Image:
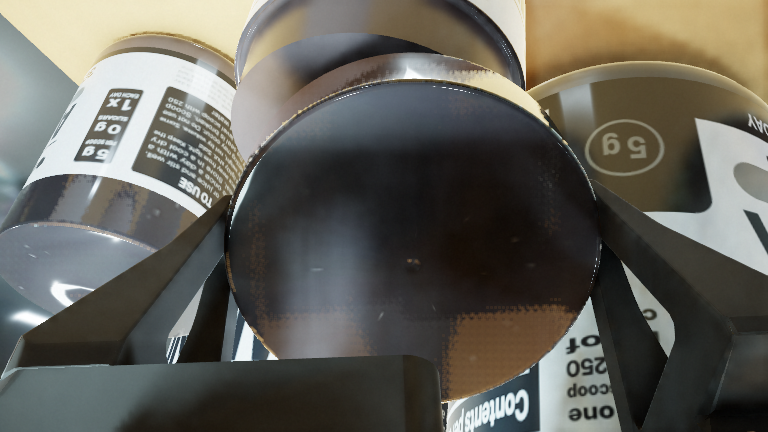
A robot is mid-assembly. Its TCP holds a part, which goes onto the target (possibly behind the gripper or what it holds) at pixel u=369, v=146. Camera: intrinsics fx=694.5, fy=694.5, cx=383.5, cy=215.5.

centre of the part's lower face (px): (409, 218)
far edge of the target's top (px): (360, 227)
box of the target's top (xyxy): [229, 32, 511, 229]
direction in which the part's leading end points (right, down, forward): [0.00, -0.46, 0.89]
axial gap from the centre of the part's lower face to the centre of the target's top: 25.2 mm
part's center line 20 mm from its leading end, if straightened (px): (401, 280)
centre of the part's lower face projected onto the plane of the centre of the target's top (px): (417, 151)
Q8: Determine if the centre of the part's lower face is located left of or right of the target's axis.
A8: right
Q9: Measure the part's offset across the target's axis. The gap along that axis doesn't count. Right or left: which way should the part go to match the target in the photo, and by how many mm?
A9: Left, 14.3 mm
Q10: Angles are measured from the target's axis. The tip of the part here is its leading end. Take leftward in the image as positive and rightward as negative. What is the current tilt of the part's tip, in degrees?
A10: 4.0°
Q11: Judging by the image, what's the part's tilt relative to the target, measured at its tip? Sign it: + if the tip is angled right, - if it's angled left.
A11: -4.0°
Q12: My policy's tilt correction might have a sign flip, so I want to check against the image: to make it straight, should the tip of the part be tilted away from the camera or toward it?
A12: The tip should be tilted toward the camera.
